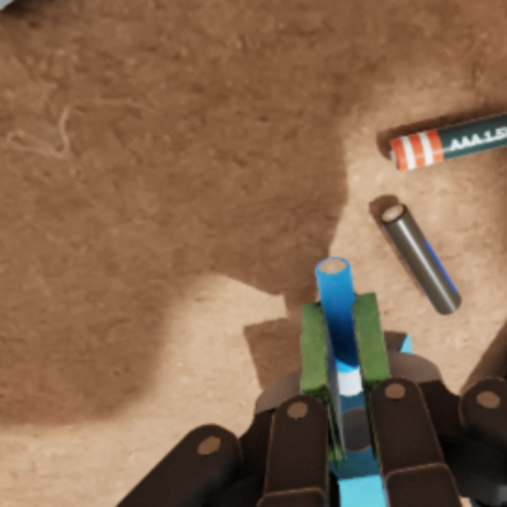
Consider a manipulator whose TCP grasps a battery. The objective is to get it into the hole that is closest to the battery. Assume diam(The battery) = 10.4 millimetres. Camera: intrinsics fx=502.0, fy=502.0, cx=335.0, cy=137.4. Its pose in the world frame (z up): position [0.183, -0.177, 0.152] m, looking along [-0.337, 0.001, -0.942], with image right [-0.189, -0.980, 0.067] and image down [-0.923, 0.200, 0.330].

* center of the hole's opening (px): (356, 428)
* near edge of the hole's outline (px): (361, 449)
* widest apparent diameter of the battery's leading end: 33 px
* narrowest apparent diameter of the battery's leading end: 25 px
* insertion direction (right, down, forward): [0.19, 0.92, 0.34]

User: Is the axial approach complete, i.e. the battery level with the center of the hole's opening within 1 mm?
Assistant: no
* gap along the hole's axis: 9.3 mm
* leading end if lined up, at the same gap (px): (351, 406)
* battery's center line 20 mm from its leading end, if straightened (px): (338, 333)
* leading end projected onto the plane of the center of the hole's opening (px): (355, 405)

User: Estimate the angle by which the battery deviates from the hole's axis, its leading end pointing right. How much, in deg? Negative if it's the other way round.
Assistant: -4

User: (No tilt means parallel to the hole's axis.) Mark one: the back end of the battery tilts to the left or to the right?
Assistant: right

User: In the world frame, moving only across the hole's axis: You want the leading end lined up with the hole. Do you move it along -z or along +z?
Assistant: +z

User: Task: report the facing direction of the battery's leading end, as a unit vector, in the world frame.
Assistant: [-1.00, 0.06, 0.03]

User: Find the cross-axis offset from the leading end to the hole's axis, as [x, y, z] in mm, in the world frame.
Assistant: [0.0, 0.5, 8.6]

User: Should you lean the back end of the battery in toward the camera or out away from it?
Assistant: toward

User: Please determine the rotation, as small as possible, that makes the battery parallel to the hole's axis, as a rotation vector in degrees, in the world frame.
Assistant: [0, -2, 4]

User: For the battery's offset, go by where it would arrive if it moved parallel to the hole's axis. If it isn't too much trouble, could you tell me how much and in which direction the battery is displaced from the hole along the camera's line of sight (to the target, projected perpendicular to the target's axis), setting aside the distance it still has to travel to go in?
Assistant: 8.5 mm away from the camera
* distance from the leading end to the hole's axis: 8.6 mm
